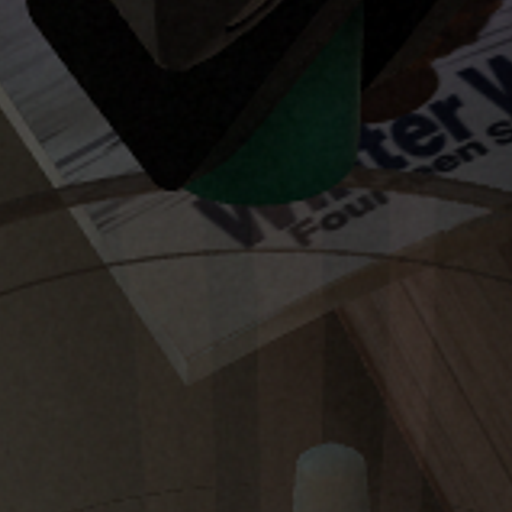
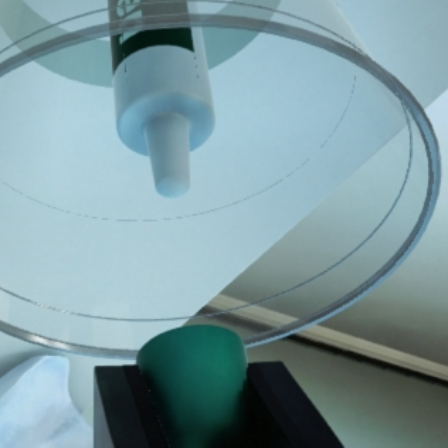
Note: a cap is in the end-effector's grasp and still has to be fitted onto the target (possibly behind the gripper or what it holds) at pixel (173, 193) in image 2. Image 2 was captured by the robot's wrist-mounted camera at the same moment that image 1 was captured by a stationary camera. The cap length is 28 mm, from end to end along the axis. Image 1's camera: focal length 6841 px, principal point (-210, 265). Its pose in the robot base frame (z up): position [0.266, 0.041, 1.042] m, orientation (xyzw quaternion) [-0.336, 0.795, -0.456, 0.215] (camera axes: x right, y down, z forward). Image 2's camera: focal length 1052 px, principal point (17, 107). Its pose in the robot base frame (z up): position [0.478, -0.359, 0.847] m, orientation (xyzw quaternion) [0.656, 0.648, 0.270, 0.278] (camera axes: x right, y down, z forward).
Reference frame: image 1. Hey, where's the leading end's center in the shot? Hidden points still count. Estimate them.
(259, 161)
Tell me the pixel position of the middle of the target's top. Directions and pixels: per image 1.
(331, 448)
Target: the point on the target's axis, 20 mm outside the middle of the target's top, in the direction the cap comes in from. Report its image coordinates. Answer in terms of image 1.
(332, 247)
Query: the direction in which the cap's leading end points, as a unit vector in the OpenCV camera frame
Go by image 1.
[0.06, 0.88, 0.47]
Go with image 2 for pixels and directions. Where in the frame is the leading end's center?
(188, 350)
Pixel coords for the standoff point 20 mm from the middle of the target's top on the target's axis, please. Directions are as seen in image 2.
(186, 291)
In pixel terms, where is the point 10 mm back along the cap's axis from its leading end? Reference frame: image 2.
(195, 409)
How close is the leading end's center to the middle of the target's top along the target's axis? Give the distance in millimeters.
25.6 mm
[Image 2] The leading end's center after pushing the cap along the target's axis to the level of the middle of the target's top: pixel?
(172, 222)
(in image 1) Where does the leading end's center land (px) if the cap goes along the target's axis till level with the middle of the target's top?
(259, 418)
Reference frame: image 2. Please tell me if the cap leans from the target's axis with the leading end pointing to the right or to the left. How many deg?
0°
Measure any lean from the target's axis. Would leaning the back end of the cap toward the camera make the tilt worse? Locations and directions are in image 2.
No
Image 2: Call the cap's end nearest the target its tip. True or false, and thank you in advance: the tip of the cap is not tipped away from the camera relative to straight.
True
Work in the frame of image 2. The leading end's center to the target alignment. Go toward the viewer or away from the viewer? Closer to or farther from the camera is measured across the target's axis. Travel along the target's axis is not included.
Toward
